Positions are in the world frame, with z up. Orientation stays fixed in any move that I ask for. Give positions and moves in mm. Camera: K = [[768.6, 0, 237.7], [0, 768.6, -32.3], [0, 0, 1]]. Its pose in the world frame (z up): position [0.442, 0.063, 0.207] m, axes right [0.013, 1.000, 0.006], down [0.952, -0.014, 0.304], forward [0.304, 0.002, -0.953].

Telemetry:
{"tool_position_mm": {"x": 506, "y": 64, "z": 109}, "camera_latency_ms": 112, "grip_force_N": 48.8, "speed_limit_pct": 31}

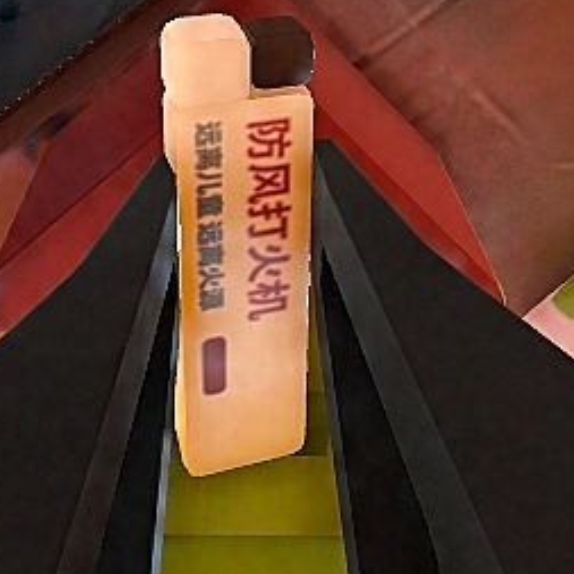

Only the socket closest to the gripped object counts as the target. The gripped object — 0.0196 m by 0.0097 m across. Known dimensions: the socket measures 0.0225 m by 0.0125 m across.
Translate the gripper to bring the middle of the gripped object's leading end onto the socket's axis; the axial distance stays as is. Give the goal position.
{"x": 506, "y": 69, "z": 104}
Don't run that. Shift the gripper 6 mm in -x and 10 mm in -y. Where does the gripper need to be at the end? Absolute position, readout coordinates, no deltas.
{"x": 500, "y": 54, "z": 109}
